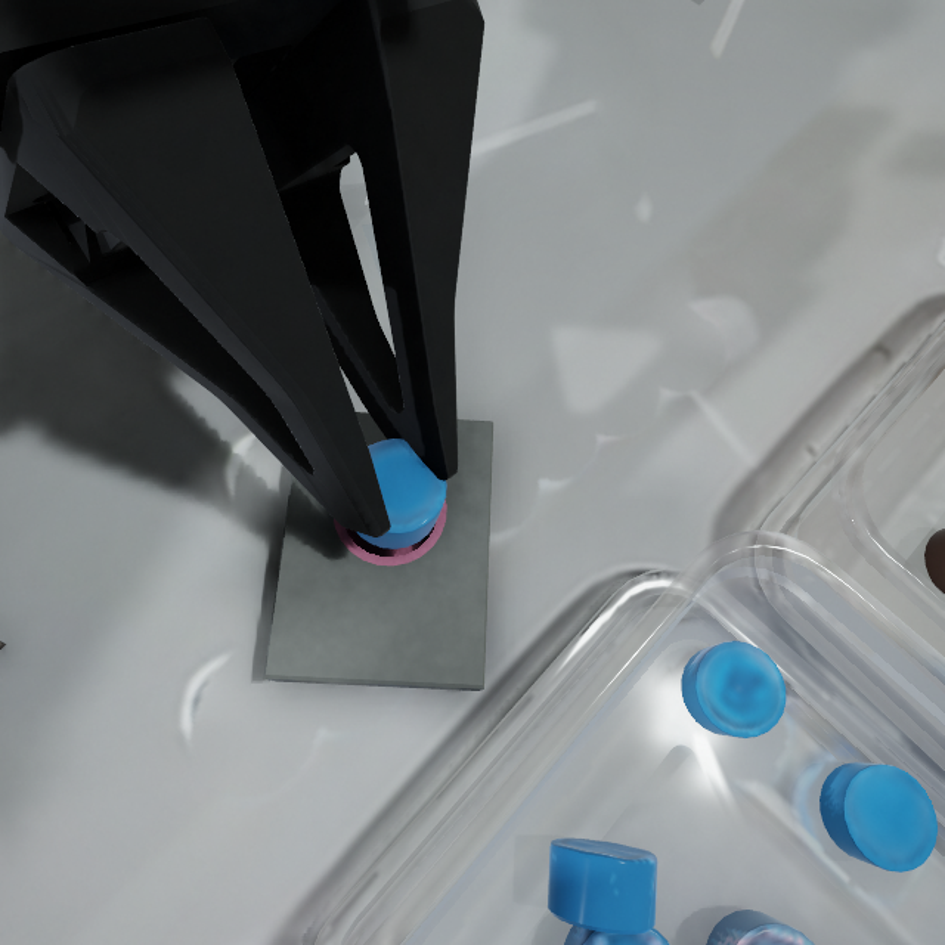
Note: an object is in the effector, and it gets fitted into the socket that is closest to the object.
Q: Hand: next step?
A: Swing the object's rear end 6° left and 4° toward the camera, pivoting on its leading end. Shift the object 0.6 mm left. Then guide it straight in.
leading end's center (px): (392,505)
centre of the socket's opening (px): (390,509)
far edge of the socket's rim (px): (385,465)
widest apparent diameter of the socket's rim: 96 px
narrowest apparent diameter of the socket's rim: 92 px
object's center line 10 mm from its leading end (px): (395,487)
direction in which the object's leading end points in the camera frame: [-0.17, 0.40, 0.90]
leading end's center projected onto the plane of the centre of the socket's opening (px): (393,509)
